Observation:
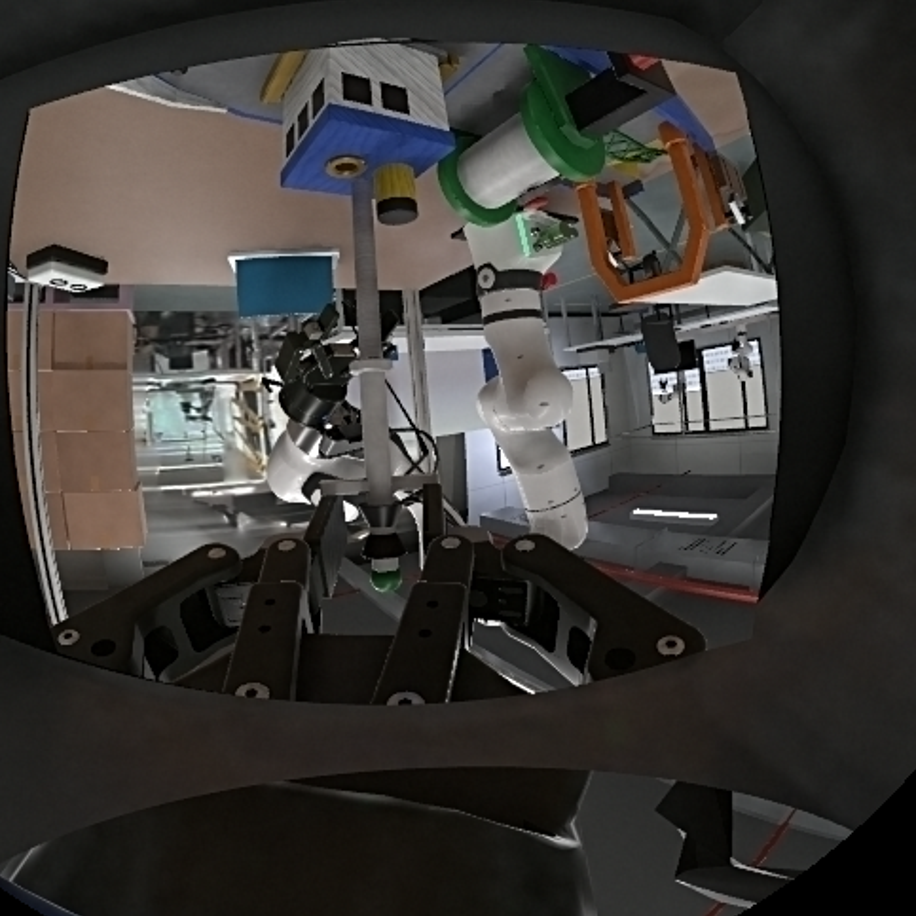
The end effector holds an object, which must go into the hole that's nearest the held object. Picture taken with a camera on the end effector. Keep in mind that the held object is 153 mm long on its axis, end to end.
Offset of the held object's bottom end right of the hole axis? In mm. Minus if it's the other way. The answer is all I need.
5.7
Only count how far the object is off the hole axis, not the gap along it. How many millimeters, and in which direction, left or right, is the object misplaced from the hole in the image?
5.7 mm, right
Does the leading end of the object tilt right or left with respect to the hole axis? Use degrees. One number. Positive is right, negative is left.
1.1
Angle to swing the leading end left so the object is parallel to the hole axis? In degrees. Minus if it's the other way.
1.1
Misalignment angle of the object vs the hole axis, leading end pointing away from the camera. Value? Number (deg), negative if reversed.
5.0
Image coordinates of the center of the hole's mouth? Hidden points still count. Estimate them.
x=346, y=169
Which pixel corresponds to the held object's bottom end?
x=361, y=180
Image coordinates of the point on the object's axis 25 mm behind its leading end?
x=364, y=237
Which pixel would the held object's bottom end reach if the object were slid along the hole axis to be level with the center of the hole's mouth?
x=360, y=168
